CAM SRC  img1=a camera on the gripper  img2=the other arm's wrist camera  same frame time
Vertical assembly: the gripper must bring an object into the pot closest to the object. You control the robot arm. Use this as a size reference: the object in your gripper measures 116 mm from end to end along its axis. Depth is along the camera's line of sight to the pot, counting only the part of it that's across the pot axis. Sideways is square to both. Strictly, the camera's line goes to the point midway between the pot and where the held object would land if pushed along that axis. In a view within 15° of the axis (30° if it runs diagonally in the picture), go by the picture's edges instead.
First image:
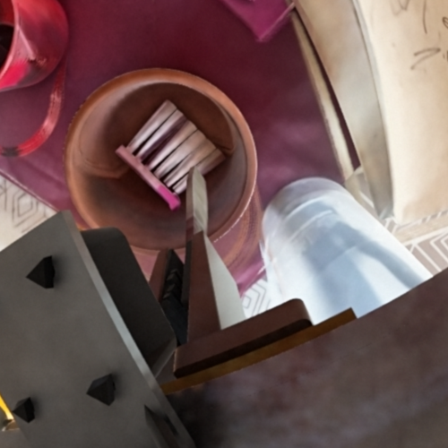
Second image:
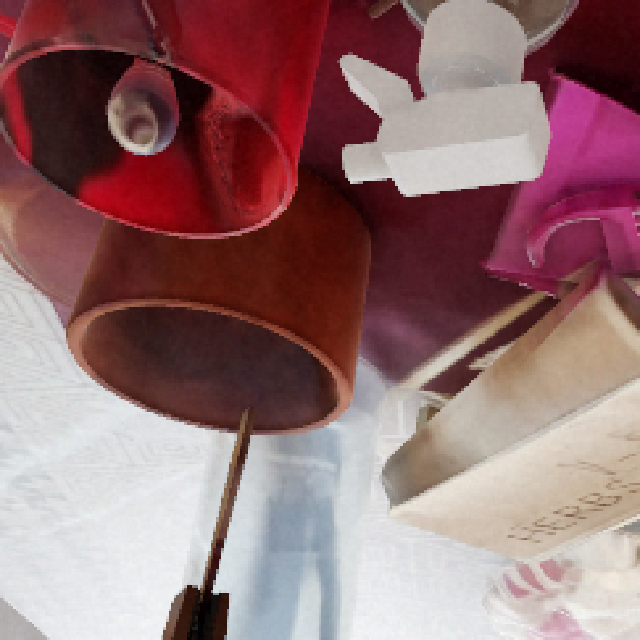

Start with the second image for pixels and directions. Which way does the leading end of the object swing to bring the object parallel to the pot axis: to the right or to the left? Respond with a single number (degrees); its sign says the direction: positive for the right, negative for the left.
-1
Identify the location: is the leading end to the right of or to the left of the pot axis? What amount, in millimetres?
19.6 mm right
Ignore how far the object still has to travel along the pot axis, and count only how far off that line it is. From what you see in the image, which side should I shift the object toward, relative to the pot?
The left
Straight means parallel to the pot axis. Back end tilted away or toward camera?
away
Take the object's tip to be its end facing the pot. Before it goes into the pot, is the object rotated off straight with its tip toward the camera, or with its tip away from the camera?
It's rotated with its tip toward the camera.
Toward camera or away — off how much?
17.8 mm away from the camera.
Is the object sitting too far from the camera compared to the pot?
Yes
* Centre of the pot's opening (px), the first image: (155, 170)
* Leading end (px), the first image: (197, 174)
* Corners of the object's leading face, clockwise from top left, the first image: (189, 167), (195, 164), (205, 181), (200, 184)
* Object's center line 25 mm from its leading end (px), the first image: (197, 190)
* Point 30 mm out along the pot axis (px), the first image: (148, 186)
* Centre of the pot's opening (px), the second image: (212, 374)
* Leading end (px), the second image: (249, 410)
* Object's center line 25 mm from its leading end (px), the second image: (238, 458)
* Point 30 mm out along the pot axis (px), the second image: (199, 432)
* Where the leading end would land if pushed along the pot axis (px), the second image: (252, 400)
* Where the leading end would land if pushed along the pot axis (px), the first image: (198, 171)
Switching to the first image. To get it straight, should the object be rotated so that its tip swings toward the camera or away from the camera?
Away from the camera
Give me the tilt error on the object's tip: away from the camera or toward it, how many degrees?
Toward the camera, 3°
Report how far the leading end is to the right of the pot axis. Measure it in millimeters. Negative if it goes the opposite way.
25.6
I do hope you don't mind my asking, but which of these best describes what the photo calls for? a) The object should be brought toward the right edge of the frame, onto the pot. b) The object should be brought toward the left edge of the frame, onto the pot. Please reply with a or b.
b
